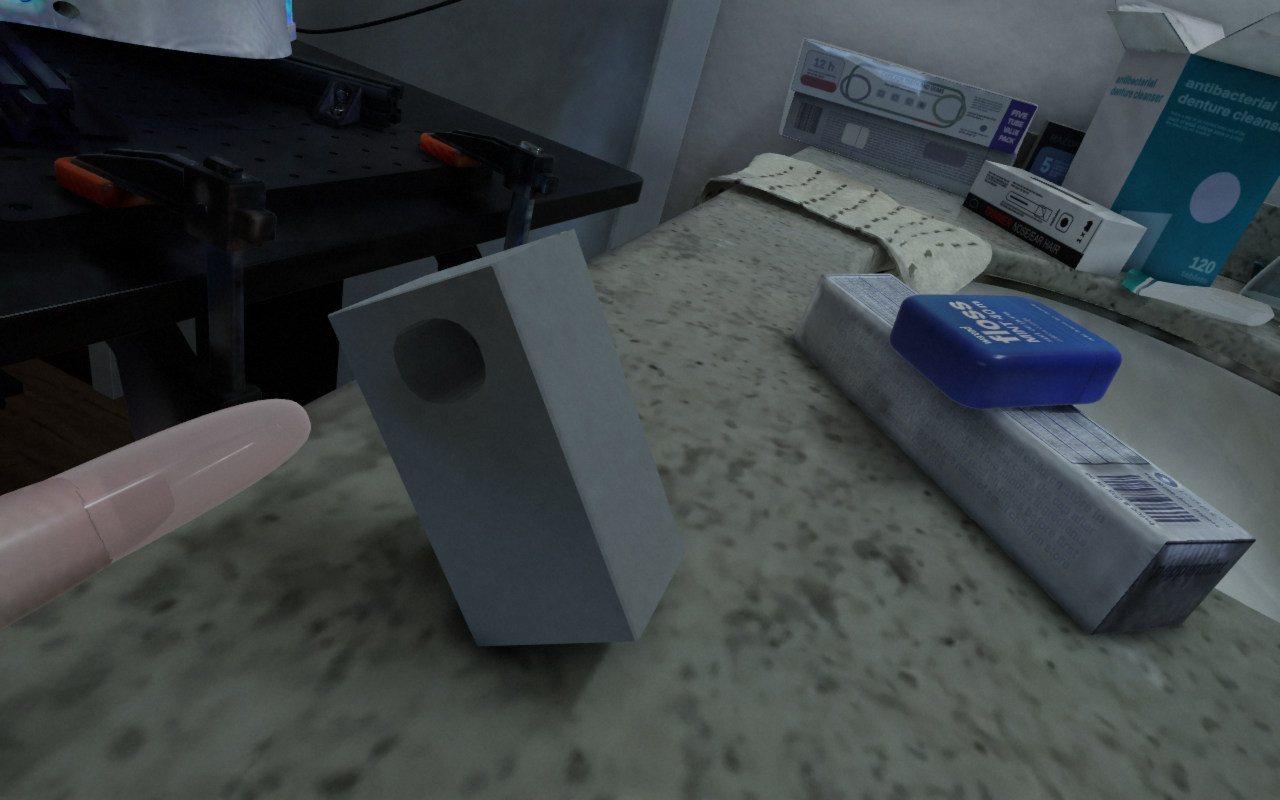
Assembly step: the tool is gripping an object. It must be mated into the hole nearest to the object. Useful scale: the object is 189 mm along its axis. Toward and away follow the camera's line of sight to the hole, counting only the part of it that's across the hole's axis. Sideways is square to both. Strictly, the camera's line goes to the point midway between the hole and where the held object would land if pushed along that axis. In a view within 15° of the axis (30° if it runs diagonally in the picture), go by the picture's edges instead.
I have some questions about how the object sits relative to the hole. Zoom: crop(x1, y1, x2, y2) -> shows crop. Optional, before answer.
crop(0, 90, 710, 800)
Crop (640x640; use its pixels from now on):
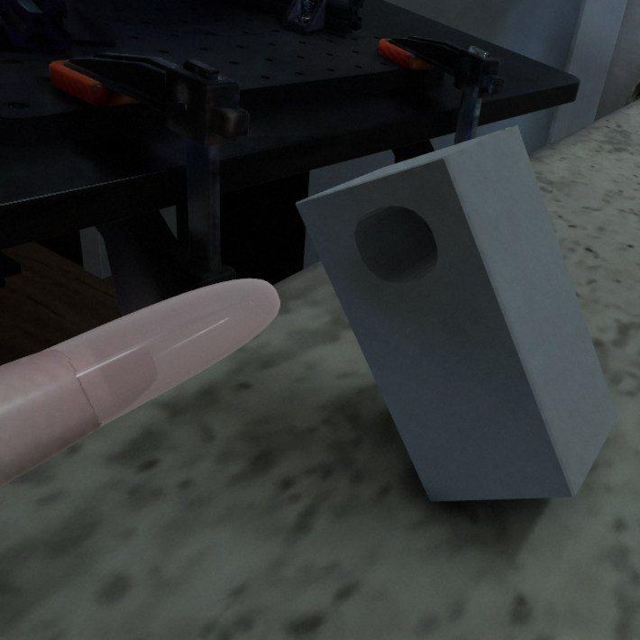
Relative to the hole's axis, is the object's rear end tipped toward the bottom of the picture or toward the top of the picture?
up
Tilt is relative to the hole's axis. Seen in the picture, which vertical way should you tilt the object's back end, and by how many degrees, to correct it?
Down, 2°
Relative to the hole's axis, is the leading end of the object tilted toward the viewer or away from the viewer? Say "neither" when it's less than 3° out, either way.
neither
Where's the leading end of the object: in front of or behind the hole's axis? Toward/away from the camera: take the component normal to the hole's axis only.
behind
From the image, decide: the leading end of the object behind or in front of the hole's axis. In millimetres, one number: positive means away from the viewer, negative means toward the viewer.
9
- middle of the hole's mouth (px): (395, 245)
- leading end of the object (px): (264, 295)
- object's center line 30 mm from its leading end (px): (36, 404)
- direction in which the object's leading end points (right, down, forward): [0.35, -0.34, 0.87]
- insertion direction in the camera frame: [0.35, -0.38, 0.86]
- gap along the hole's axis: 18 mm
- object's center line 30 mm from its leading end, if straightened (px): (40, 416)
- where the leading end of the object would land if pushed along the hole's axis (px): (348, 250)
